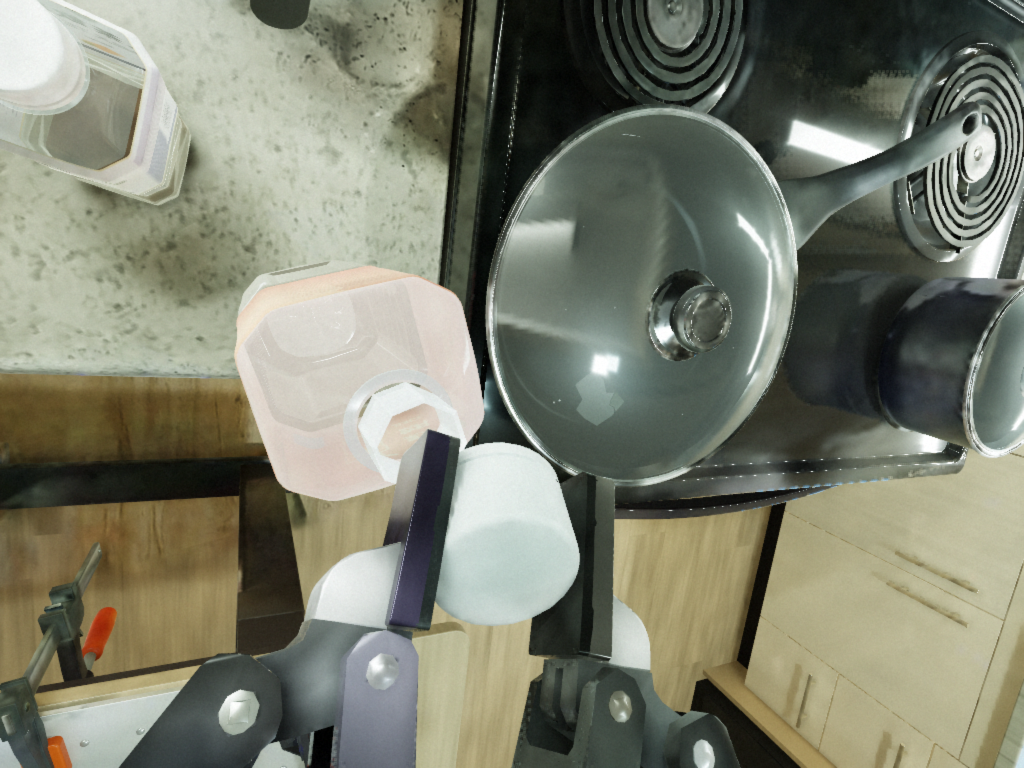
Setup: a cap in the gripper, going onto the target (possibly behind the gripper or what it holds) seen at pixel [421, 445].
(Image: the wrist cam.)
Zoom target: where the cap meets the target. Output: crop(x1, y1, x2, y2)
crop(340, 310, 620, 590)
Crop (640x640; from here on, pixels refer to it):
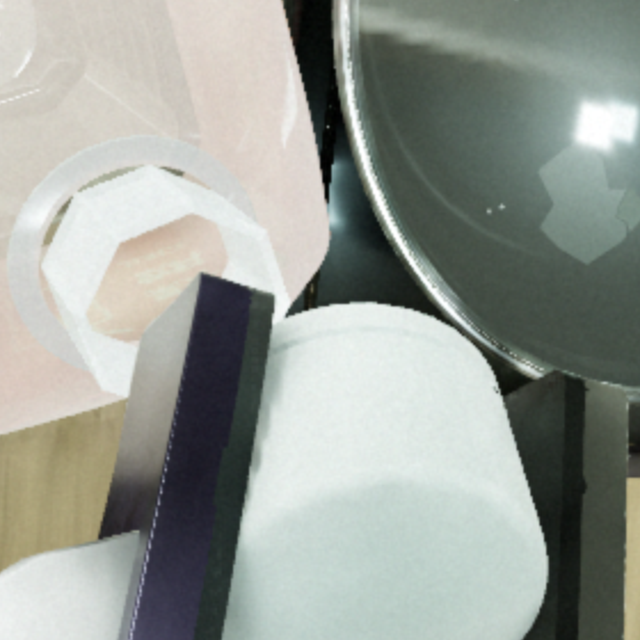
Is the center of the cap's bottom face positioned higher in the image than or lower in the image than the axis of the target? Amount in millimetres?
lower, 4 mm
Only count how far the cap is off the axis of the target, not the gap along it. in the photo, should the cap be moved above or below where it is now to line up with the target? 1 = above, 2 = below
1
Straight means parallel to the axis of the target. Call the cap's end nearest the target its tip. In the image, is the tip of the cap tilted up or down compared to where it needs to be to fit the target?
up
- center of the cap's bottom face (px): [346, 431]
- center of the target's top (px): [187, 308]
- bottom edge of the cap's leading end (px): [343, 550]
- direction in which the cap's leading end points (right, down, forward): [-0.15, -0.46, 0.87]
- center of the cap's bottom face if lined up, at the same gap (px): [274, 410]
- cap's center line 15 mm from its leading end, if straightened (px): [411, 500]
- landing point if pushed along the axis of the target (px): [249, 328]
